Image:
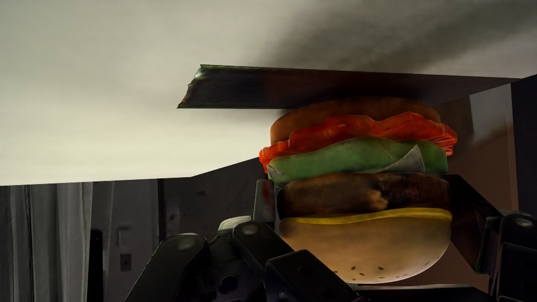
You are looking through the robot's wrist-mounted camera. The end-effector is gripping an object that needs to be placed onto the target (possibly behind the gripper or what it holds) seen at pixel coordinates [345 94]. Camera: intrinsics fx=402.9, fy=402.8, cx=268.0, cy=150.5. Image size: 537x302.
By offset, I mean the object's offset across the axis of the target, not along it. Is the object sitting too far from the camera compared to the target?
Yes
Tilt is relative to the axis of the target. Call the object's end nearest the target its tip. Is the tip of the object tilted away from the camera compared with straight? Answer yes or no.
yes
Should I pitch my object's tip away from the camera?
No.
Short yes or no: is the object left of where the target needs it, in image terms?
No
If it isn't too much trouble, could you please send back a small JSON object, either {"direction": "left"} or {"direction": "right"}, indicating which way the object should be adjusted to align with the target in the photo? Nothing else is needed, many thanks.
{"direction": "left"}
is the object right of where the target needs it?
yes
